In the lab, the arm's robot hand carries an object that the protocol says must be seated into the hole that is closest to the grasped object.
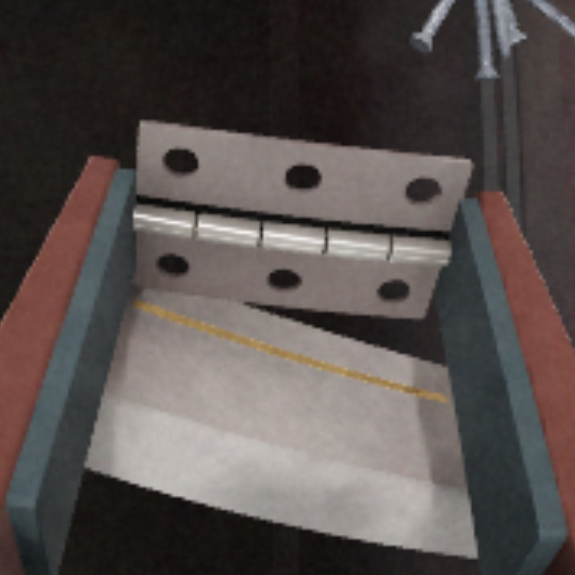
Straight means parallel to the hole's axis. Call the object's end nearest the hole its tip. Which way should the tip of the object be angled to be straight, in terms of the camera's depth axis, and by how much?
Toward the camera, 16°

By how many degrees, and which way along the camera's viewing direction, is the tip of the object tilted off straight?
16° away from the camera

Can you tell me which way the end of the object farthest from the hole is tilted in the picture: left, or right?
Left

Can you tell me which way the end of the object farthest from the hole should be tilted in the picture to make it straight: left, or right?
Right

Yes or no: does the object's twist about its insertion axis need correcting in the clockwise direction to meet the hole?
No

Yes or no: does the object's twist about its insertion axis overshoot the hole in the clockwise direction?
Yes

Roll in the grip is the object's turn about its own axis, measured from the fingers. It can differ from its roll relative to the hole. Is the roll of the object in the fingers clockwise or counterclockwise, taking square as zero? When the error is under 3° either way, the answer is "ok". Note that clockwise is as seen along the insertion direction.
ok
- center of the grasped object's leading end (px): (279, 304)
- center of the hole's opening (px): (299, 358)
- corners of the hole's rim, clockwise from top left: (164, 309), (421, 389), (423, 397), (163, 316)
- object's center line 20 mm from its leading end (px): (296, 213)
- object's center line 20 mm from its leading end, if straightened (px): (333, 209)
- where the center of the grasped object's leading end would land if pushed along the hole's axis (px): (257, 341)
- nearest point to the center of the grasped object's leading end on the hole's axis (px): (322, 322)
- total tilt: 20°
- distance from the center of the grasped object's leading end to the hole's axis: 7.9 mm
